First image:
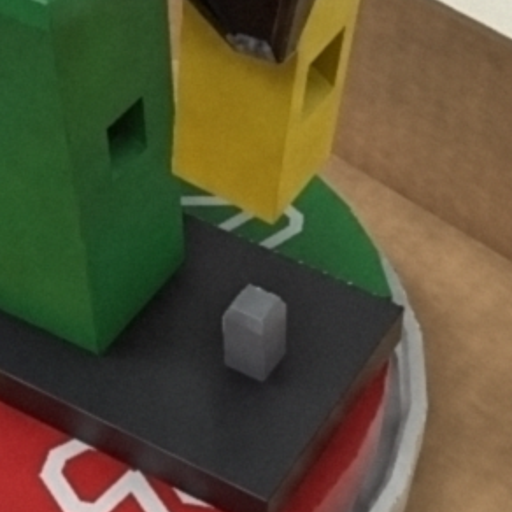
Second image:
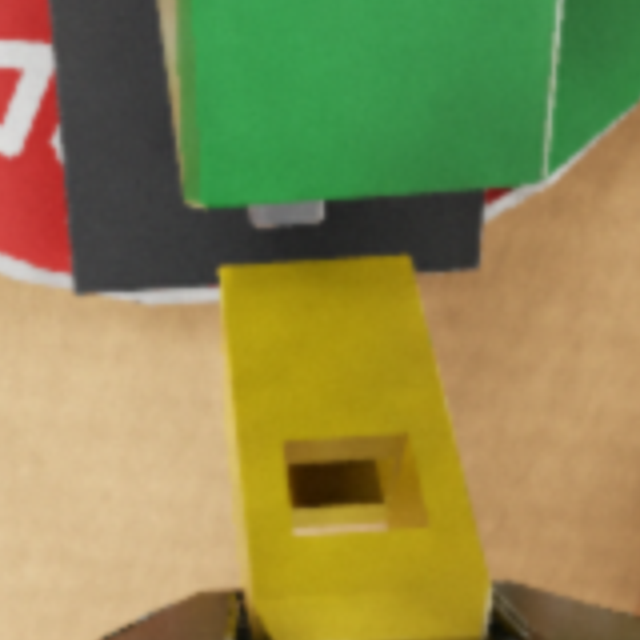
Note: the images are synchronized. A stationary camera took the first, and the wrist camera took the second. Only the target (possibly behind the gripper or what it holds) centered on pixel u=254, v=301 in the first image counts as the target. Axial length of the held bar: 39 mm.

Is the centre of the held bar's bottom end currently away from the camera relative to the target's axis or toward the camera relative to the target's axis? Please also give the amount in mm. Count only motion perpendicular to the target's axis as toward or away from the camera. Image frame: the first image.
Toward, 0.8 mm
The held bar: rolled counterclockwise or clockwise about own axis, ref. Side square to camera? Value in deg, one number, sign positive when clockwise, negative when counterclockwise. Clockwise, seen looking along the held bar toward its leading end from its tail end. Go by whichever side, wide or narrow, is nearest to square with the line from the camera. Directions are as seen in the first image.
+26
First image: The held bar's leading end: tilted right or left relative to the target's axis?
Left
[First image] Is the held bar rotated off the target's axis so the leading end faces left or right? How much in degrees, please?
Left, 5°
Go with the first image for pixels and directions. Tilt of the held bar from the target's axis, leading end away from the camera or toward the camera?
Away
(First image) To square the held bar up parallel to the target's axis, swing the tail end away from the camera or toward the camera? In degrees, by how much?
Away, 4°
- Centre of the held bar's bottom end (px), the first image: (252, 165)
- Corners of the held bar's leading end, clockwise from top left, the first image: (232, 108), (330, 156), (272, 226), (170, 174)
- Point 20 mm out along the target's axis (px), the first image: (253, 193)
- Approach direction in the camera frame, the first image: [-0.08, 0.68, 0.73]
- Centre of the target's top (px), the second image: (289, 198)
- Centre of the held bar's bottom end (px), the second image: (313, 338)
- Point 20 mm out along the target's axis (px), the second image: (315, 302)
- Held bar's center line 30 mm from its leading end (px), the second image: (357, 611)
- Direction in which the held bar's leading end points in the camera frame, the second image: [-0.03, -0.72, 0.70]
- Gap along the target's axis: 25.4 mm
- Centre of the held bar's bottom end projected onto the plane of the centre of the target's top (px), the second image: (280, 201)
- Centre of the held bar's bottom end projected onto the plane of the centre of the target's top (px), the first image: (253, 305)
